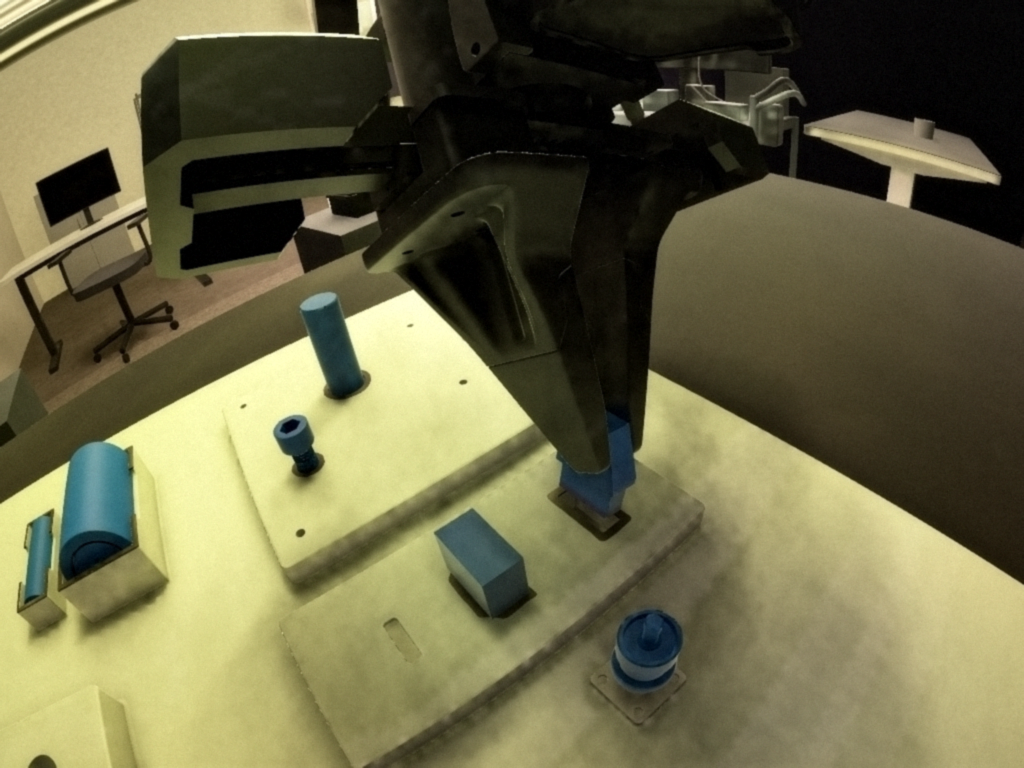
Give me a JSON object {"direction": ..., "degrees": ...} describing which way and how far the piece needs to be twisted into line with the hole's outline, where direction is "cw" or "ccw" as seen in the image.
{"direction": "cw", "degrees": 2}
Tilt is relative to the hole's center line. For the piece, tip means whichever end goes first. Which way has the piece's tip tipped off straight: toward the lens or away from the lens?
Toward the lens, by 9°.
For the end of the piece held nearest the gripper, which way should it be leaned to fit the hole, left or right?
left
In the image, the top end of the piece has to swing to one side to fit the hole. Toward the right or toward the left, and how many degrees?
Toward the left, 9°
